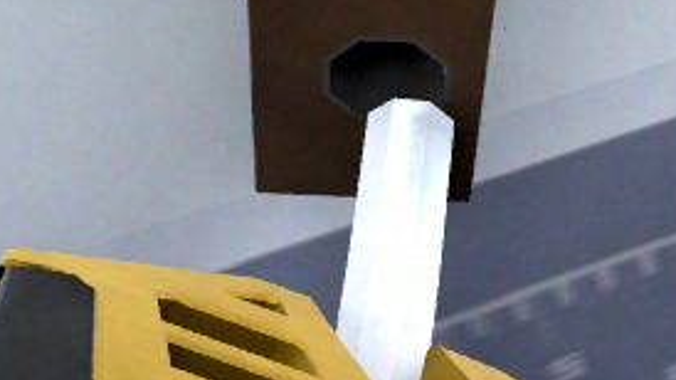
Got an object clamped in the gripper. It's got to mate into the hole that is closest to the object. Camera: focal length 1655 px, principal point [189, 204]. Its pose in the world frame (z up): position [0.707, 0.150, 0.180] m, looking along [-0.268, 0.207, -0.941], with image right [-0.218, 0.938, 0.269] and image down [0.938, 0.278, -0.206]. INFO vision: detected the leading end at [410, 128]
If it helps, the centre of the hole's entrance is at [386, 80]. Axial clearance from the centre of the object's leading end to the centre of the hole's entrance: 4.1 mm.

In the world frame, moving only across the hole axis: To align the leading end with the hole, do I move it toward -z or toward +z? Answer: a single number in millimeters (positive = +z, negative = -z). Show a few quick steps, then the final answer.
Move to the right ≈ -2.4 mm, along [-0.16, 0.91, 0.38]
Move away from the viewer ≈ -1.9 mm, along [0.35, 0.41, -0.84]
z: -2.4 × 0.38 + -1.9 × -0.84 = 0.7 mm
Final answer: 0.7

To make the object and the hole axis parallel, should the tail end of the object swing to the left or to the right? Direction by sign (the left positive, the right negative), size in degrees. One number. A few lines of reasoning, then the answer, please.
Leading end at [410, 128]
20 mm back along its center line: [381, 305]
If it were straight, that would be at [406, 307]
The difference has a component of 25.8 px to the left
At about 11.87 px/mm, that's 25.8 / 11.87 = 2.2 mm
Its tail end leans asin(2.2 / 20) = 6° that way, so its leading end points to the right
Final answer: -6

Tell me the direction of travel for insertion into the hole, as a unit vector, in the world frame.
[-0.92, 0.00, -0.38]

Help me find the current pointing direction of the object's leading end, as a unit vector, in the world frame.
[-0.93, 0.10, -0.34]

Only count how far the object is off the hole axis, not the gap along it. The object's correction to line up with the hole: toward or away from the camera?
Toward

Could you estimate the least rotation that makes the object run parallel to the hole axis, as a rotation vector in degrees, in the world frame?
[-2, -2, 5]

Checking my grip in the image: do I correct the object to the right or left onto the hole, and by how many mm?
Left, 2.4 mm

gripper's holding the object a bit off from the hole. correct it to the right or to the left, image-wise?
to the left
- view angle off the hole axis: 48 degrees
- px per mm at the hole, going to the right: 10.8
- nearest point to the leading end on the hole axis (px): [385, 114]
